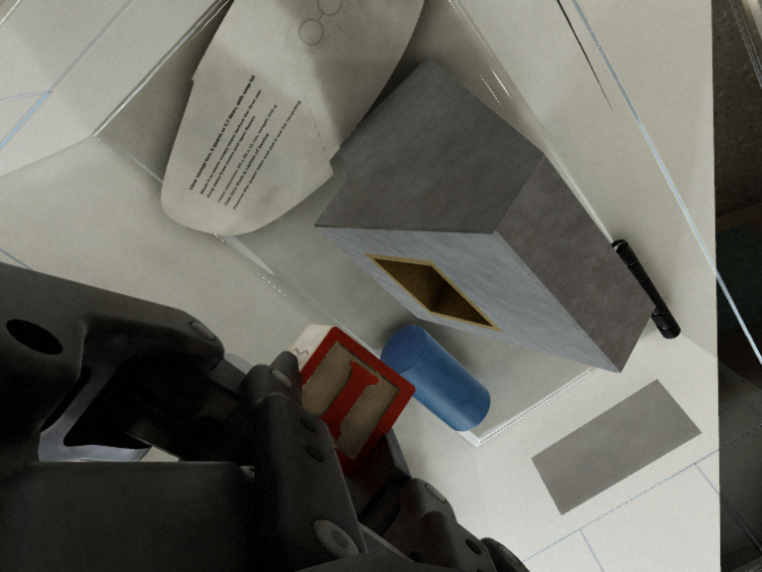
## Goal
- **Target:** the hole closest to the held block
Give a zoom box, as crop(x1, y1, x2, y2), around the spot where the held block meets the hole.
crop(220, 160, 560, 500)
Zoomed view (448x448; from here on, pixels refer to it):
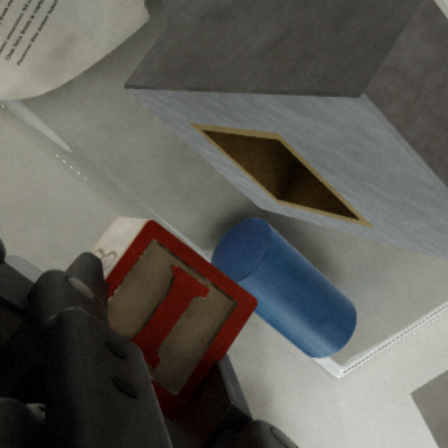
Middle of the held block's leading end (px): [184, 254]
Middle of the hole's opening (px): [278, 173]
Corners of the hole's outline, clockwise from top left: [201, 129], [278, 139], [360, 220], [277, 199]
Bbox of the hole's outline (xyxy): [201, 129, 360, 220]
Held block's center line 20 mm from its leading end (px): [130, 330]
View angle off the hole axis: 74.2°
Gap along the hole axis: 29.7 mm
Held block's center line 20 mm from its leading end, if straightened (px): [132, 332]
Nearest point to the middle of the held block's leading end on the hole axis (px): [210, 276]
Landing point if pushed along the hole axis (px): [255, 147]
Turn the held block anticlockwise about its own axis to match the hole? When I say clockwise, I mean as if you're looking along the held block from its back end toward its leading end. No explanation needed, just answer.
No
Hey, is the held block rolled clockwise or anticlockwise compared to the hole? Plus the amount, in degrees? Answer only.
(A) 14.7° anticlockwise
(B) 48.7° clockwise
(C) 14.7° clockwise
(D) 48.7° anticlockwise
A
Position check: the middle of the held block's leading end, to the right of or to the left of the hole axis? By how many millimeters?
Left, 7.8 mm
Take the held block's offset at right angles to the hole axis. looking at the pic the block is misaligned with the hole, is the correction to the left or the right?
to the right
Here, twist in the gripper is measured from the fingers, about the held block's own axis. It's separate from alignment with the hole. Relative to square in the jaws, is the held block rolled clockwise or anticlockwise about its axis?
Clockwise
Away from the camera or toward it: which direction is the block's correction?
Away from the camera.
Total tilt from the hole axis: 1.4°
